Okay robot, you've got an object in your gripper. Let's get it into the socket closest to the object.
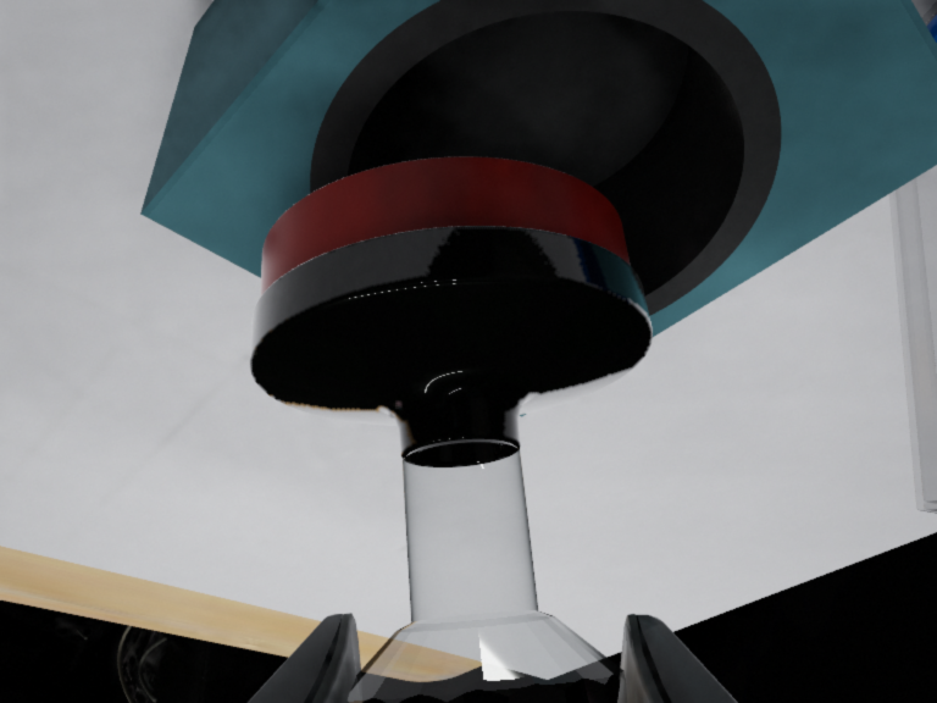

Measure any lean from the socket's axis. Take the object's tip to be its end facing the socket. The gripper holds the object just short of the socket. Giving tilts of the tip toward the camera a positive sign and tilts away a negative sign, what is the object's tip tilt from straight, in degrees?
+18°
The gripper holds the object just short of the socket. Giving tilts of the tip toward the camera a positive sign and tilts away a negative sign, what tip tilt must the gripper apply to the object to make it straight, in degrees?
-18°
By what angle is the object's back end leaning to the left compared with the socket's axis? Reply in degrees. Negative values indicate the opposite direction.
1
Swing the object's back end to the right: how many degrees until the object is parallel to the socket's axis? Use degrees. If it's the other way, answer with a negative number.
1
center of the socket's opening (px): x=544, y=200
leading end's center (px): x=444, y=262
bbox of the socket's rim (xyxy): [347, 11, 744, 328]
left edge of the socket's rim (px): x=352, y=229
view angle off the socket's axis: 41°
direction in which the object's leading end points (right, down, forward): [-0.09, -0.93, 0.36]
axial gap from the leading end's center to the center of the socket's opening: 10 mm
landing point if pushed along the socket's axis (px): x=441, y=213
